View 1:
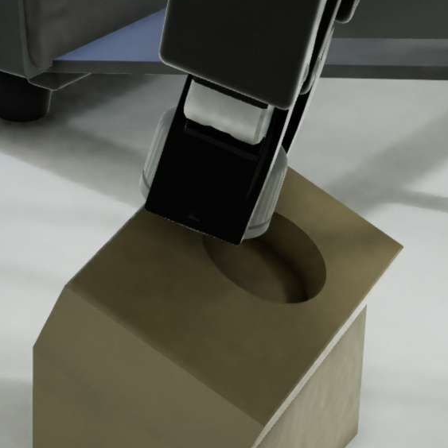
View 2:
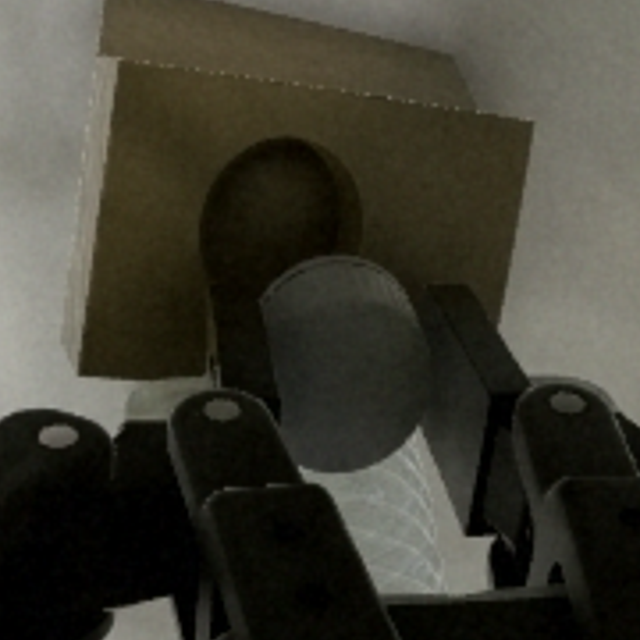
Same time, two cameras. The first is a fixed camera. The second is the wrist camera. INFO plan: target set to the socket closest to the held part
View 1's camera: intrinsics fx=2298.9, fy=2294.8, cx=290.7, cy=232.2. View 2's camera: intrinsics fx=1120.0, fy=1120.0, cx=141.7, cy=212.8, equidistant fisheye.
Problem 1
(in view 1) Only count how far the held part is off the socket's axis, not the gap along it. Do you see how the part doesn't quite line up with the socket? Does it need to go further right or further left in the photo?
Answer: It needs to go further right.
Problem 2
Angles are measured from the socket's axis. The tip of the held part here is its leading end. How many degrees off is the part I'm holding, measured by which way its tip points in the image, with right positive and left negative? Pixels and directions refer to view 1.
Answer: 9°
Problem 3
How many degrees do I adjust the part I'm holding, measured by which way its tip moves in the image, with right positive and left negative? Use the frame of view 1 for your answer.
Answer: -9°
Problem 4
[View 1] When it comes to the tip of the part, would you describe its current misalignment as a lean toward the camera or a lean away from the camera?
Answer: Toward
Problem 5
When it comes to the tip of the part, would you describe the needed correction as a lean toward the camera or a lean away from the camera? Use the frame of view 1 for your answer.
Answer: Away
